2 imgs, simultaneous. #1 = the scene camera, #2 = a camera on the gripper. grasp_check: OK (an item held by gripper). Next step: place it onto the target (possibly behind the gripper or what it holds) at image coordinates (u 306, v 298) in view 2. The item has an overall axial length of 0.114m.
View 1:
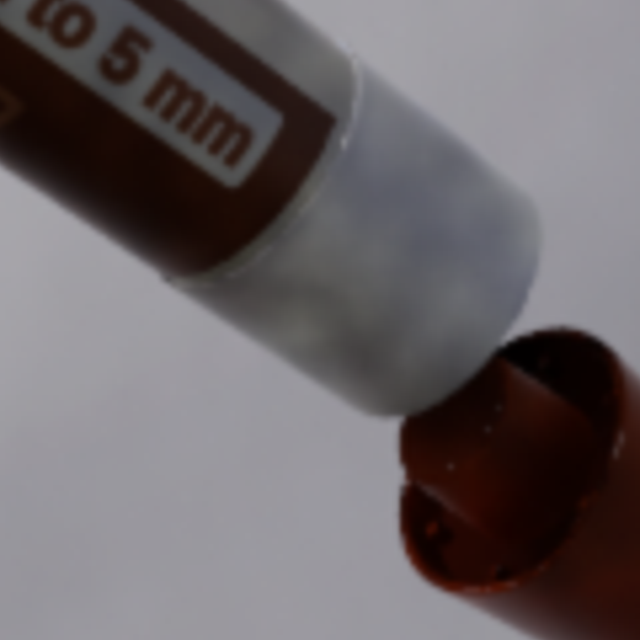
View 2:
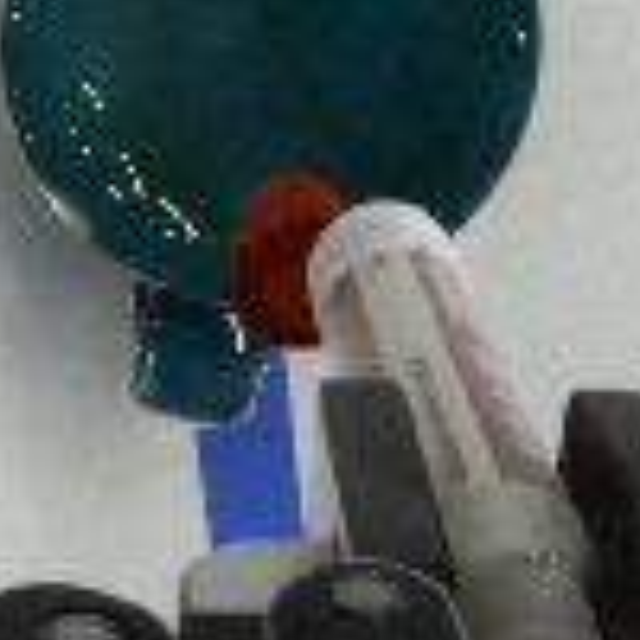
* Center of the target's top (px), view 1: [449, 414]
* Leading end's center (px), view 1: [438, 296]
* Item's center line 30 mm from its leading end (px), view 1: [79, 34]
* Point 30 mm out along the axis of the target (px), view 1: [81, 152]
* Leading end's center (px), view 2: [381, 271]
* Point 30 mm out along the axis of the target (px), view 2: [326, 394]
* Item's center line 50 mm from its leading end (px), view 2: [439, 431]
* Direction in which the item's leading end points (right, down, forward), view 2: [-0.01, -0.37, 0.93]
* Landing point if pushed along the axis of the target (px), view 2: [381, 270]
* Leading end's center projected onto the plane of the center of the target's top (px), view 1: [442, 298]
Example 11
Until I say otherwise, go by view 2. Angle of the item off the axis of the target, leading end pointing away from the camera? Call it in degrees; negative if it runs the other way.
1
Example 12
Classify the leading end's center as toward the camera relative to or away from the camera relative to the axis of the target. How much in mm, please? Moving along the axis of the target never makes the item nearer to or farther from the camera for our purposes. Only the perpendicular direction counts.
Toward, 0.9 mm
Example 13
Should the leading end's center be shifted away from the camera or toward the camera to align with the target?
Away
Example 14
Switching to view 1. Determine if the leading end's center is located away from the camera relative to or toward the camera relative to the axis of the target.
Away
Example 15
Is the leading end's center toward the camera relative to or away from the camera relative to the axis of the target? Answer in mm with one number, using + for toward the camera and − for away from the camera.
-7.8
